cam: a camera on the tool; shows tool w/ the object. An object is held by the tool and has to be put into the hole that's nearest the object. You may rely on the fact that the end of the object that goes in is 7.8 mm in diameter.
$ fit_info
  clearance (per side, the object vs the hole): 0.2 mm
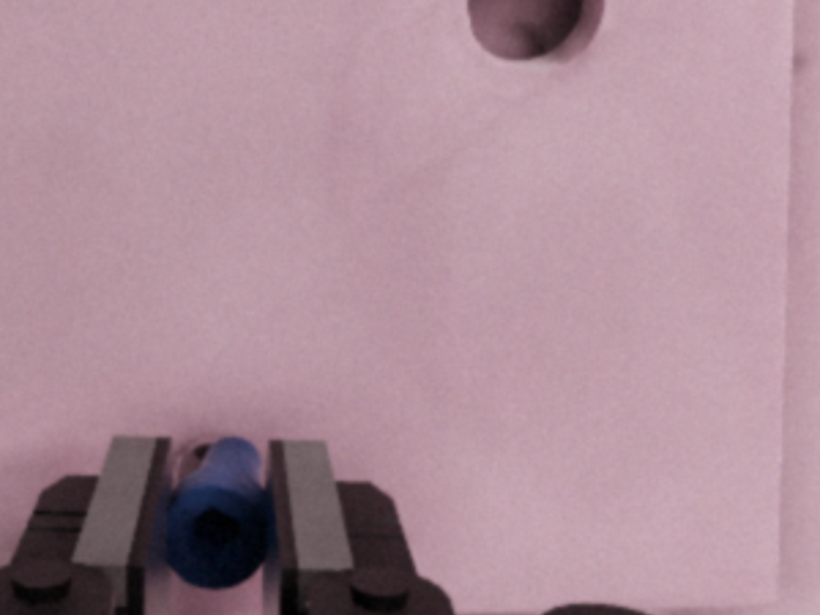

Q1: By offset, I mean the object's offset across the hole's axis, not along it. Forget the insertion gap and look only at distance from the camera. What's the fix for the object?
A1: Move it away from the camera.

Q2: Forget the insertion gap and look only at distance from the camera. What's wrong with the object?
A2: Too close to the camera.

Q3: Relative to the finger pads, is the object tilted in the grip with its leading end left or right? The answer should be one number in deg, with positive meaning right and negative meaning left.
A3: 4.2

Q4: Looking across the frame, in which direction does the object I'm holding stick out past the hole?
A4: To the right.

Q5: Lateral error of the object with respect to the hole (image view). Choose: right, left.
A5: Right

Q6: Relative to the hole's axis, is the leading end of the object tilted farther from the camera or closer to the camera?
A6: farther
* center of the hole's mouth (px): (210,474)
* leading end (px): (233,464)
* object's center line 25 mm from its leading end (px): (215,533)
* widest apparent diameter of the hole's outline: 63 px
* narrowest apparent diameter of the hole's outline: 58 px
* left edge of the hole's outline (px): (179,467)
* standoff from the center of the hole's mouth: 1 mm
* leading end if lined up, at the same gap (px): (209,478)
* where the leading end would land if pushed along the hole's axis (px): (234,460)
